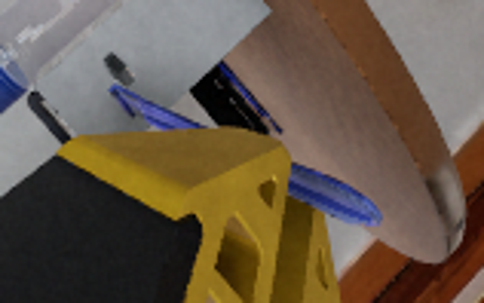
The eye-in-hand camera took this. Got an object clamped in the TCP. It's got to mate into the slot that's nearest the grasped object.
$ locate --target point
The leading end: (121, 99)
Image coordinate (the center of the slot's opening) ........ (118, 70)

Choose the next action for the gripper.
Tilt the object's rear end 27° left and 6° up in the image, pivoting on its leading end. Move the object 2 mm right and 4 mm up in the image. Then slide it straight in.
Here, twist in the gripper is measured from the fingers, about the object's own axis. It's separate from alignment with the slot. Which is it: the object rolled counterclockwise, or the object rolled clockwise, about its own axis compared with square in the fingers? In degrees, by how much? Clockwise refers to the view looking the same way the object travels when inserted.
0°
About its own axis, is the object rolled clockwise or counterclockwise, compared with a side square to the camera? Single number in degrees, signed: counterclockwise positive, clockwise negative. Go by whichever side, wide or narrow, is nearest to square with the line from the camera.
-22
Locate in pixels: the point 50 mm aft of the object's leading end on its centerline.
(246, 159)
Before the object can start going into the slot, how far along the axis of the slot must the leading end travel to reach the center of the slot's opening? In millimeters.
Unclear from nearly end-on: roughly 25 to 47 mm. A look from the side would help.
